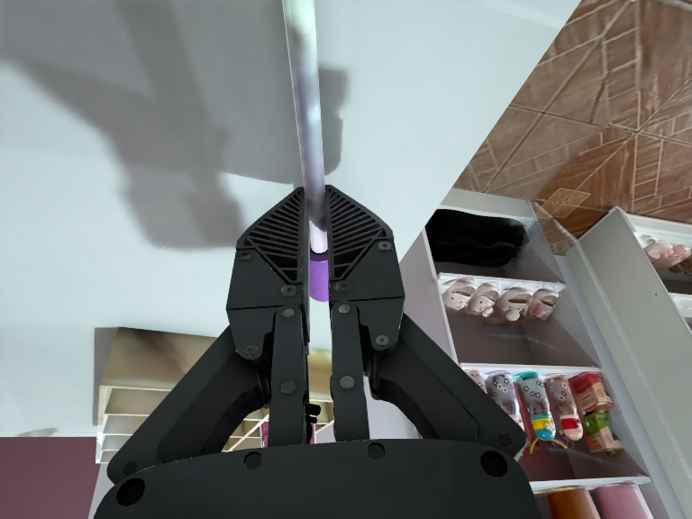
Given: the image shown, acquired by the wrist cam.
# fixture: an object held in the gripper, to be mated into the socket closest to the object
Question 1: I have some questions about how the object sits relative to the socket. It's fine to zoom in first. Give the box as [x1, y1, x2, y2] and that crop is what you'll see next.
[270, 180, 370, 280]
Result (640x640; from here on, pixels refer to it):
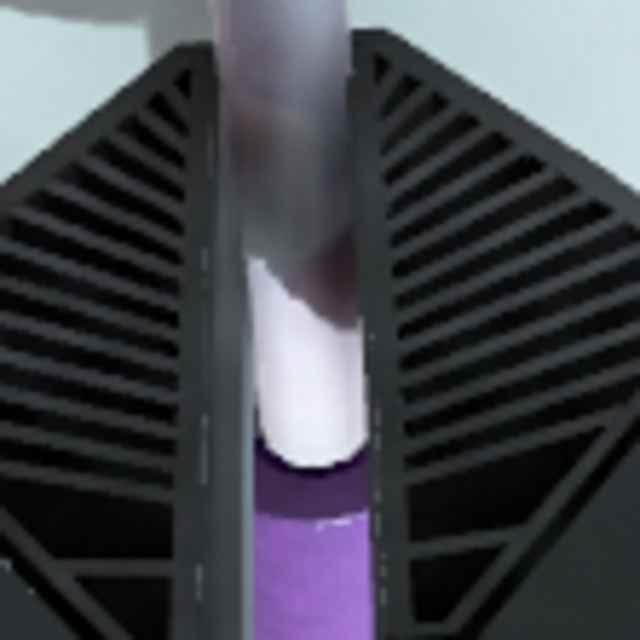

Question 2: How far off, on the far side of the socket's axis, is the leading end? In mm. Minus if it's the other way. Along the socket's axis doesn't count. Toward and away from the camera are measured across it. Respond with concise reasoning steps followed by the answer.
Leading end at [317, 436], socket at [315, 417]
Gap along the axis ≈ 0.8 mm
Pushed straight in, it lands at [318, 442]
Its miss has a component of 25.4 px closer to the camera
Scale that way ≈ 9.81 px/mm
Offset = 25.4 / 9.81 = 2.6 mm
=> -2.6

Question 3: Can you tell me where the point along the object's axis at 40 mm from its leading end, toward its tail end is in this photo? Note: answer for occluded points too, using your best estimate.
[287, 95]

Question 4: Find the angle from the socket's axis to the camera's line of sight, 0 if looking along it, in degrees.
37 deg

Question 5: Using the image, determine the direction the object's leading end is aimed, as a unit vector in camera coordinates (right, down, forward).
[0.00, 0.57, 0.82]

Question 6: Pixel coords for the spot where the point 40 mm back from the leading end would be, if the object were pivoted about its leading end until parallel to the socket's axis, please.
[281, 93]
